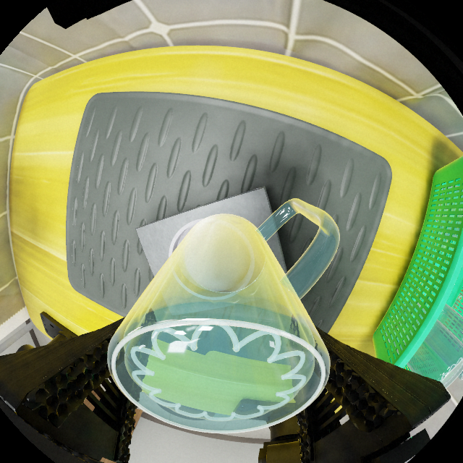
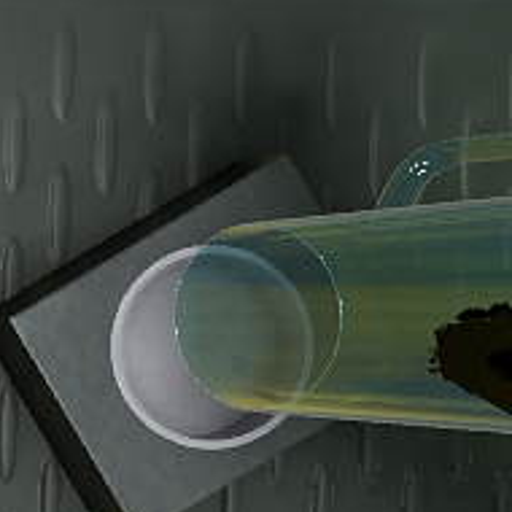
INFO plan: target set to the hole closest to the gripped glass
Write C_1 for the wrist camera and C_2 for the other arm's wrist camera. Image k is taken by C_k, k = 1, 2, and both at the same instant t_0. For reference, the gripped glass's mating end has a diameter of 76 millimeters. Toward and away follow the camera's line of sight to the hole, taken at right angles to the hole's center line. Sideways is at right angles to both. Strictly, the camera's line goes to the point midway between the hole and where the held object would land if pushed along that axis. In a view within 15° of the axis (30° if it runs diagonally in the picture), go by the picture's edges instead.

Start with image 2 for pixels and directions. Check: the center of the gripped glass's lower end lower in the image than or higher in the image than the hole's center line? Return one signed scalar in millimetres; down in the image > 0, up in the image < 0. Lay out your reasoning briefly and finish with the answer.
Leading end at (258,317), hole at (212,347)
Gap along the axis ≈ 7.4 mm
Pushed straight in, it lands at (242,317)
Its miss has a component of 30.8 px up in the image
Scale that way ≈ 2.44 px/mm
Offset = 30.8 / 2.44 = 12.6 mm
=> -12.6
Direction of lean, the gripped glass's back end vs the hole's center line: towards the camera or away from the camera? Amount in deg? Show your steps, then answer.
If it were straight, the gripped glass would be seen about 41° from end-on
It's seen about 47° from end-on
Its back end leans 47 - 41 = 6° away from the camera, so its leading end points towards the camera
=> away, 6°
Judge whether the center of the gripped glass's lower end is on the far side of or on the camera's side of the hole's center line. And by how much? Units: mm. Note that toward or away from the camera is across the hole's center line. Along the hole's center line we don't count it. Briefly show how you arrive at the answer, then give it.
Image 2: leading end at (258,317), hole at (212,347)
Image 1: leading end at (224,256), hole at (210,262)
Let g be the gap along the axis, d the offset away from image 2's camera, and s the offset downward in image 2
s ≈ -12.6 mm
In image 2 it looks 13.7 mm out along the axis: 0.64 g + 0.77 d + 0.02 s = 13.7
In image 1 it looks 9.0 mm across the axis (right is positive): 0.98 d + 0.21 s = 9.0
Solving: g = 7.5 mm, d = 11.9 mm
=> far side, 11.9 mm
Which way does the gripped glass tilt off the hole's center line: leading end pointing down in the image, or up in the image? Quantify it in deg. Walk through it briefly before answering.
Leading end at (258,317)
50 mm back along its center line: (397,316)
If it were straight, that would be at (384,318)
The difference has a component of 2.9 px up in the image
At about 2.89 px/mm, that's 2.9 / 2.89 = 1.0 mm
Its back end leans asin(1.0 / 50) = 1° that way, so its leading end points down in the image
=> down, 1°
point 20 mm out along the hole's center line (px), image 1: (205,270)
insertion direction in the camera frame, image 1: [0.09, -0.21, 0.97]
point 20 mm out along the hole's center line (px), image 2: (254,349)
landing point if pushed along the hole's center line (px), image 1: (225,253)
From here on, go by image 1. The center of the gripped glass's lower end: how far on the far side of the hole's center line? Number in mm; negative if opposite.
-14.2
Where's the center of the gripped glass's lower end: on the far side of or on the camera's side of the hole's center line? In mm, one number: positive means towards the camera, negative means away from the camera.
14.2
